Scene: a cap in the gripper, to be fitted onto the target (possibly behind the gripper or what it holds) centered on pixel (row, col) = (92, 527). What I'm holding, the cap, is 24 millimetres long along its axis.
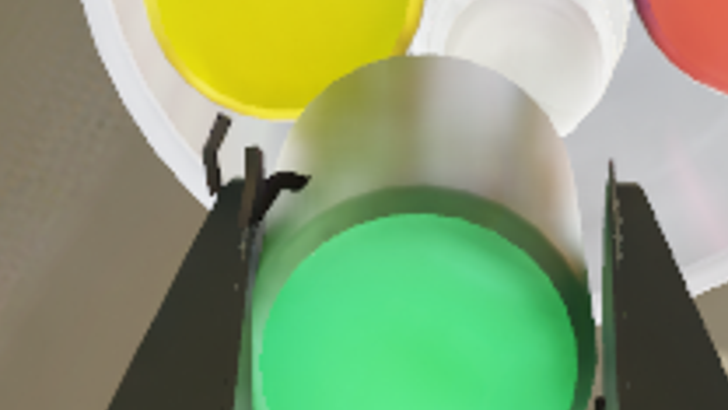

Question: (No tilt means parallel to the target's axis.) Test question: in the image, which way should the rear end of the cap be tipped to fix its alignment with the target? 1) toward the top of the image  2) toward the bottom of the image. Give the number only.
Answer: 1

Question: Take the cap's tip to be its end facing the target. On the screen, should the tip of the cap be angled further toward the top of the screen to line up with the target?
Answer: No

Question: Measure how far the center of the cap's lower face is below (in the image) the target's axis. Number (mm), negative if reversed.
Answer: 2

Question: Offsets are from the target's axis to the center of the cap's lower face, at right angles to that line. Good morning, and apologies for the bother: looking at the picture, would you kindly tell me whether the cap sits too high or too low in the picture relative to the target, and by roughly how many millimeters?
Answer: Too low, by 2 mm

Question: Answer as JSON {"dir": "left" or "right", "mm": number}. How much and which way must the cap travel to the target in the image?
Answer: {"dir": "right", "mm": 6}
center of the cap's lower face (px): x=423, y=199
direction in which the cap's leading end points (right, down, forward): [-0.01, -0.20, 0.98]
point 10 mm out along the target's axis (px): x=533, y=132

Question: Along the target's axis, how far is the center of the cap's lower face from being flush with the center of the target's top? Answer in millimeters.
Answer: Can't tell exactly when looking along the axis: roughly 9 to 26 mm. A side view would help.
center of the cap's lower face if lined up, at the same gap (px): x=538, y=171
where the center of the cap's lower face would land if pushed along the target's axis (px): x=425, y=117
